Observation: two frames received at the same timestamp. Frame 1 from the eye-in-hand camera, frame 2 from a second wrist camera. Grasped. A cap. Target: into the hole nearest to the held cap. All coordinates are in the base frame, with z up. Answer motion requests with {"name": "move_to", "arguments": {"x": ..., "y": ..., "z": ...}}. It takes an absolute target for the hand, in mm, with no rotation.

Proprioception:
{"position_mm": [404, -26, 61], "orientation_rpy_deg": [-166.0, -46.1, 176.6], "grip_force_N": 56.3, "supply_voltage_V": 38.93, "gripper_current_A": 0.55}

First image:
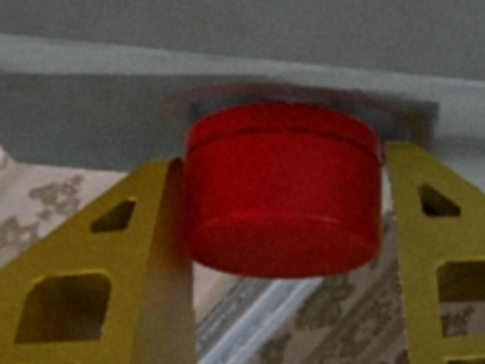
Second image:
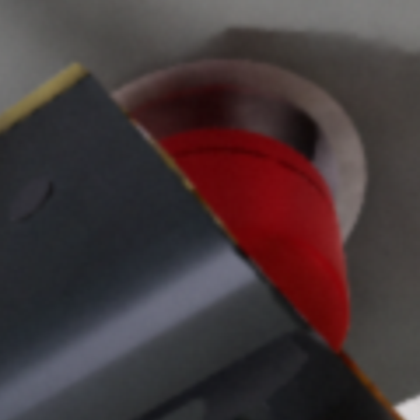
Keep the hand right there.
{"name": "move_to", "arguments": {"x": 404, "y": -26, "z": 61}}
